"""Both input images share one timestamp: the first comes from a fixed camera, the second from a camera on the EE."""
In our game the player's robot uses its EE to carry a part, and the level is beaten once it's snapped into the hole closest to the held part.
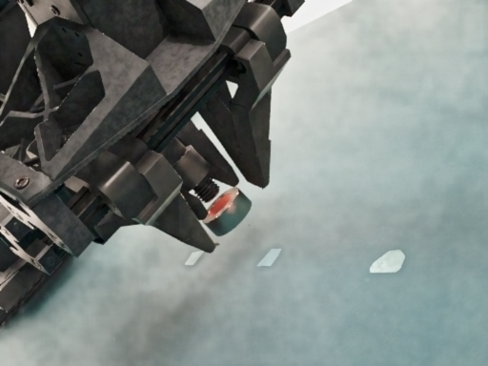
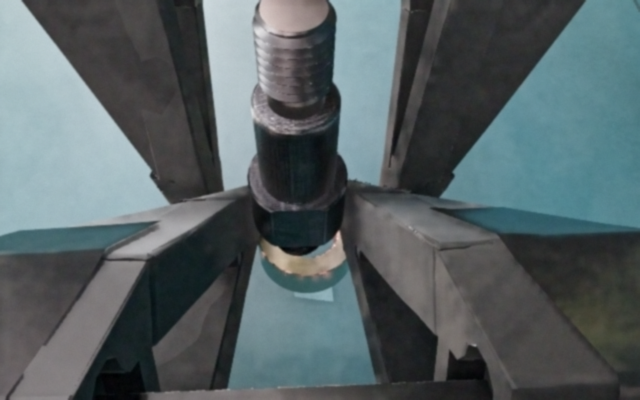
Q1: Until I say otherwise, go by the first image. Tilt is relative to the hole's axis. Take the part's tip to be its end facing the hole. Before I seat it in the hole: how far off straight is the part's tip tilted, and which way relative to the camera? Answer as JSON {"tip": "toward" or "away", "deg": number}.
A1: {"tip": "toward", "deg": 2}
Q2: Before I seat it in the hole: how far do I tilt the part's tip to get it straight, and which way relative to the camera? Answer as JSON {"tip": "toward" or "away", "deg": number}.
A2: {"tip": "away", "deg": 2}
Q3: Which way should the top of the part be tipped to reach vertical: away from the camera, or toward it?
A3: toward
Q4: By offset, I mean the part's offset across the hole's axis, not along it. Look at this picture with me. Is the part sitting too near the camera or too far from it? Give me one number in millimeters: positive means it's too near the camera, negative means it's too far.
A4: -4.7 mm
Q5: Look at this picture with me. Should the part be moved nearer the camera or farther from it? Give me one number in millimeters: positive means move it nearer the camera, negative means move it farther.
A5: +4.7 mm
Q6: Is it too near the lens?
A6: No
